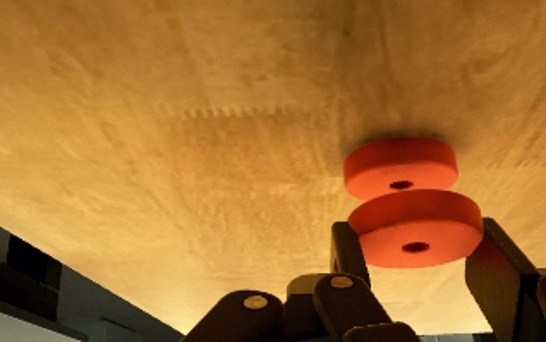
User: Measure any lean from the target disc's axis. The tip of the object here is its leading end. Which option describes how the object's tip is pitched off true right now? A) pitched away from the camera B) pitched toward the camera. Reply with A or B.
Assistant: A
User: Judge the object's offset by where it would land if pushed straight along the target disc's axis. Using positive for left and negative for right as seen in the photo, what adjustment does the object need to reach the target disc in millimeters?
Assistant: +2 mm
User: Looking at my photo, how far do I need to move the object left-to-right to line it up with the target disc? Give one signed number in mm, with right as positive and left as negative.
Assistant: -2 mm
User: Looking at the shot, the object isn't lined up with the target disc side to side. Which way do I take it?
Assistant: Left
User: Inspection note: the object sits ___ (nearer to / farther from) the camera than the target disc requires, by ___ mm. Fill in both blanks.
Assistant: Nearer to, 22 mm
